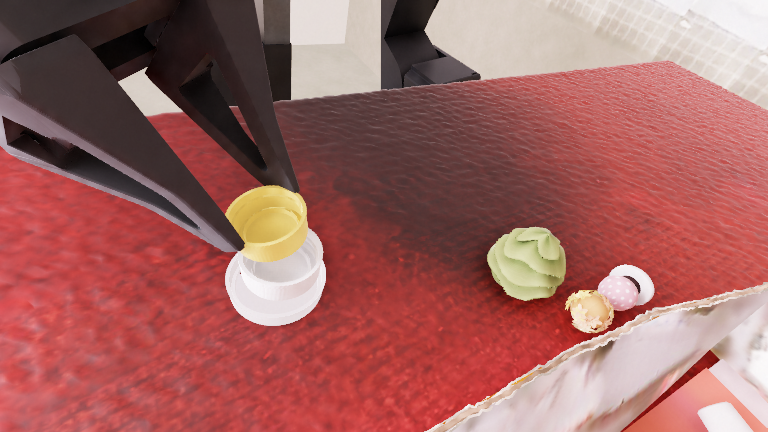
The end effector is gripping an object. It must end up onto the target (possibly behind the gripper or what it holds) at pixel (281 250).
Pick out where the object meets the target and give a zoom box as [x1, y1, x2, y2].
[170, 130, 350, 310]
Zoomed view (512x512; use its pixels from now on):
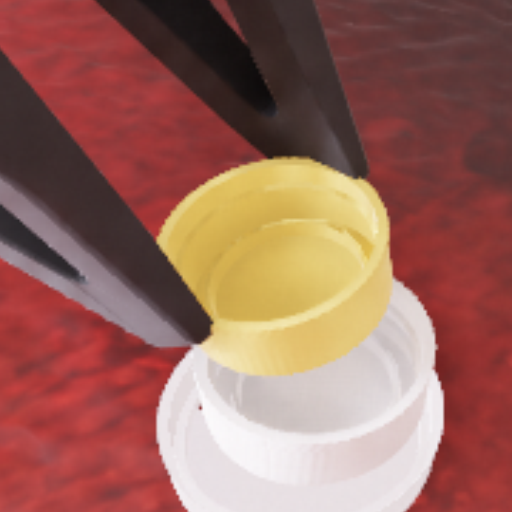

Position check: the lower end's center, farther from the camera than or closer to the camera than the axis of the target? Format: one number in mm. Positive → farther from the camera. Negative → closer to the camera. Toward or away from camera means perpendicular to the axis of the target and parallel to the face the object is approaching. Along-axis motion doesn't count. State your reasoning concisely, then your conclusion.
Lower end at [292, 295], target at [317, 344]
Gap along the axis ≈ 4.2 mm
Pushed straight on, it lands at [293, 313]
Its miss has a component of 31.2 px farther from the camera
Scale that way ≈ 5.2 px/mm
Offset = 31.2 / 5.2 = 6.0 mm
Final answer: 6.0

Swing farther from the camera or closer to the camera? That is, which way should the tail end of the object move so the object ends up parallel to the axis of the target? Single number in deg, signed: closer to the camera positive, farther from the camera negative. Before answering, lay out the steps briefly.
If it were straight, the object would be seen about 41° from end-on
It's seen about 40° from end-on
Its tail end leans 41 - 40 = 1° closer to the camera, so its lower end points farther from the camera
Final answer: -1

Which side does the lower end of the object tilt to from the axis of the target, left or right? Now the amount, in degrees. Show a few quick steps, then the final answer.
Lower end at [292, 295]
10 mm back along its center line: [277, 252]
If it were straight, that would be at [291, 249]
The difference has a component of 13.8 px left
At about 7.38 px/mm, that's 13.8 / 7.38 = 1.9 mm
Its tail end leans asin(1.9 / 10) = 11° that way, so its lower end points right
Final answer: 11° right

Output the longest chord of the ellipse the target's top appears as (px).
244

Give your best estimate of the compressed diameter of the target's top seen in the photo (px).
185

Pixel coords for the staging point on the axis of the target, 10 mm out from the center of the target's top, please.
[317, 300]

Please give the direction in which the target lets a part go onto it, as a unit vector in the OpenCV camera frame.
[-0.19, 0.69, 0.70]
